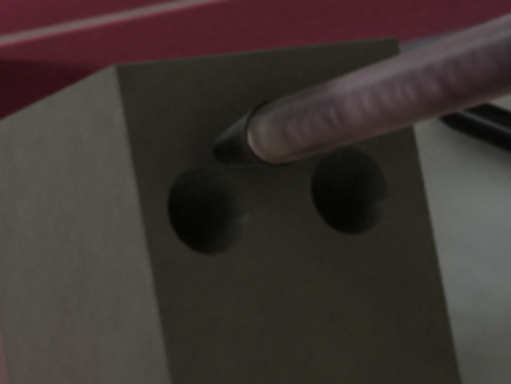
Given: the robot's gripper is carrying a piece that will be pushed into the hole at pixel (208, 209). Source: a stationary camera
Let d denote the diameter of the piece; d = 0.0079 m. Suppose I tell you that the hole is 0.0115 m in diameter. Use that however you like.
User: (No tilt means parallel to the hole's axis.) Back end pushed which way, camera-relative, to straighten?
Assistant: Away from the camera.
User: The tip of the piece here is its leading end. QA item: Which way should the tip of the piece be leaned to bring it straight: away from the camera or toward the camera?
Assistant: The tip should be leaned 9° toward the camera.
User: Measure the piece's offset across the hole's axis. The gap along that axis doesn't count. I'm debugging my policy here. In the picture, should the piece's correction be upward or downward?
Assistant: Downward
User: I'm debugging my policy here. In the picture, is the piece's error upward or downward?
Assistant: Upward
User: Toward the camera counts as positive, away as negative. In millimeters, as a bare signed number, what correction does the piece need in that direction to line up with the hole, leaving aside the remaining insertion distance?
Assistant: 4.5
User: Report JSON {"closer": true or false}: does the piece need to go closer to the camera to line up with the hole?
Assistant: {"closer": true}
